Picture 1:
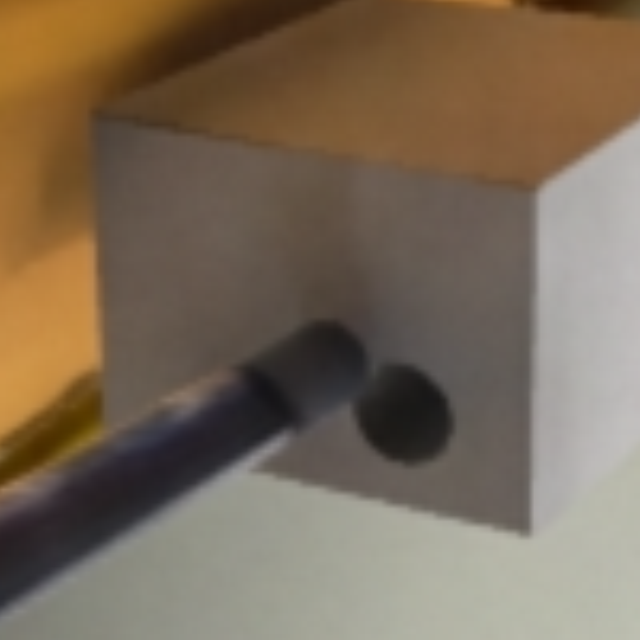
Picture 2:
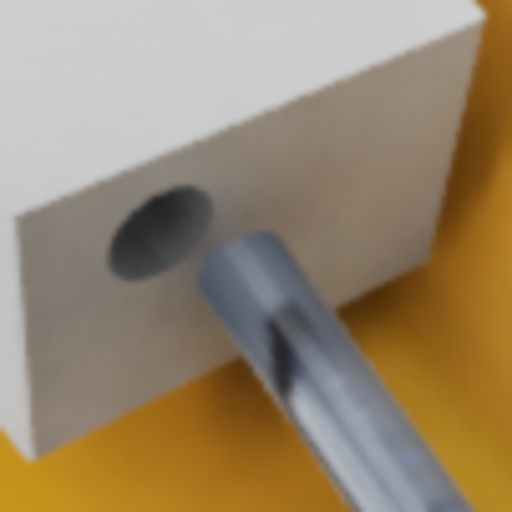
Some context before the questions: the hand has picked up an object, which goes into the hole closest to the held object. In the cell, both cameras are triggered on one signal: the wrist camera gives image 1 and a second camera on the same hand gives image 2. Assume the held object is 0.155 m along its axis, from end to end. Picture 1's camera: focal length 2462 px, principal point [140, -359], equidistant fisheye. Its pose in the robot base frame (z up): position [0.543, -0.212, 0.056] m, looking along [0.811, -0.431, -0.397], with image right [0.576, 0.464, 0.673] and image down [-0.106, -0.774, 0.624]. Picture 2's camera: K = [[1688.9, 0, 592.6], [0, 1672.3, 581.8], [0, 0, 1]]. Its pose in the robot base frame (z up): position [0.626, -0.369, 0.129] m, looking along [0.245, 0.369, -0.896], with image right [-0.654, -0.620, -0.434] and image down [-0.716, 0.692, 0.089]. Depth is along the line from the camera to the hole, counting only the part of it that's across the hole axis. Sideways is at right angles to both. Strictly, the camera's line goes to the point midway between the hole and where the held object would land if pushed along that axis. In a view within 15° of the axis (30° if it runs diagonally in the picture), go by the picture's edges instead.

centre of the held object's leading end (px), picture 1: [326, 364]
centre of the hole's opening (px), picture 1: [402, 414]
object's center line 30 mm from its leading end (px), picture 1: [118, 486]
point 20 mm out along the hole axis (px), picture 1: [258, 516]
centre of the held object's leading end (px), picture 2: [239, 263]
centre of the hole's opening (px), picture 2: [161, 234]
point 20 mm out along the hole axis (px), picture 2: [338, 431]
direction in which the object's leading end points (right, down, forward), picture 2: [-0.57, -0.79, 0.21]
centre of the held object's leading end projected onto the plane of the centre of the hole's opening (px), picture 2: [220, 243]
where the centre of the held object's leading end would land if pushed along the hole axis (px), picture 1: [341, 354]

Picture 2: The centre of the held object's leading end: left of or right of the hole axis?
right

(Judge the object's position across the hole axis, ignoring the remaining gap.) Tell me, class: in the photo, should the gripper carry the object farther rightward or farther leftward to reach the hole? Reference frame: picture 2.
It should carry it farther leftward.

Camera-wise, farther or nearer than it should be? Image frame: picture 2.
Farther

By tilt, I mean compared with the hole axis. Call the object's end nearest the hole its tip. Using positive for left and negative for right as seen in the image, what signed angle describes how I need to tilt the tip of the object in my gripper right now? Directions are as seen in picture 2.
6°

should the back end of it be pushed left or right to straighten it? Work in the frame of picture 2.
right

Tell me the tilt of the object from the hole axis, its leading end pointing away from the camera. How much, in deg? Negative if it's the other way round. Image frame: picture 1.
7

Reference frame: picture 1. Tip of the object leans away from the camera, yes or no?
Yes

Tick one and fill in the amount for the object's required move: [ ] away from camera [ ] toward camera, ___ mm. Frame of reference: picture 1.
Toward camera, 1 mm

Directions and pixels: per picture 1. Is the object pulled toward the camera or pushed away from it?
pushed
